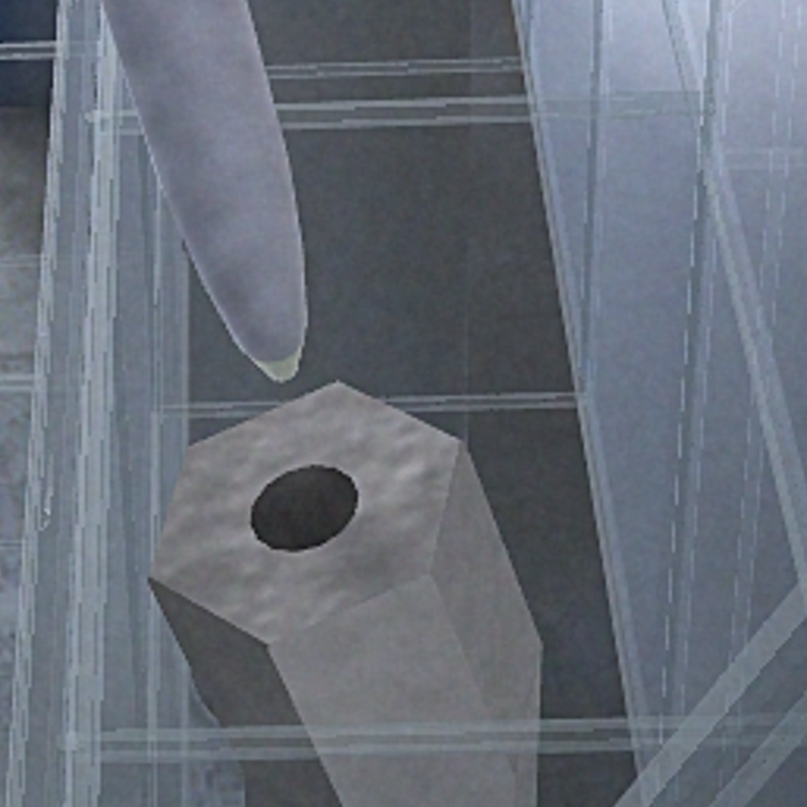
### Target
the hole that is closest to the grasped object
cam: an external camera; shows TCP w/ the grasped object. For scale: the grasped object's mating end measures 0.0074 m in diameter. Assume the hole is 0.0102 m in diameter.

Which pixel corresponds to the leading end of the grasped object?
(282, 369)
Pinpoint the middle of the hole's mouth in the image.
(304, 508)
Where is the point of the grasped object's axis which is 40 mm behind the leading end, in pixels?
(204, 99)
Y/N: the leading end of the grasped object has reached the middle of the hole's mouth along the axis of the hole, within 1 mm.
no
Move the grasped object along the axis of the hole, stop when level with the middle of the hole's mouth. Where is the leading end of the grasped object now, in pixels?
(323, 464)
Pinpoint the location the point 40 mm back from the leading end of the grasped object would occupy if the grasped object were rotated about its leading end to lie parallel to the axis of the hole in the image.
(139, 35)
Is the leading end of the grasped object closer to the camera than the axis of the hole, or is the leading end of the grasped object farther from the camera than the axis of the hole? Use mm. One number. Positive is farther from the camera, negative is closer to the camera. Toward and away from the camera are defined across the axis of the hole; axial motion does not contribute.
4.1
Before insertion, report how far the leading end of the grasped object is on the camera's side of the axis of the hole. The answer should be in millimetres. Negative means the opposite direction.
-4.1
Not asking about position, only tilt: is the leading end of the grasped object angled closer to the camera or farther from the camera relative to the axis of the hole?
farther
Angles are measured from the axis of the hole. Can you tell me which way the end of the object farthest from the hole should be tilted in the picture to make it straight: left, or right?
Left
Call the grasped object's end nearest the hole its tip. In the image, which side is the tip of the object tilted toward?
Left
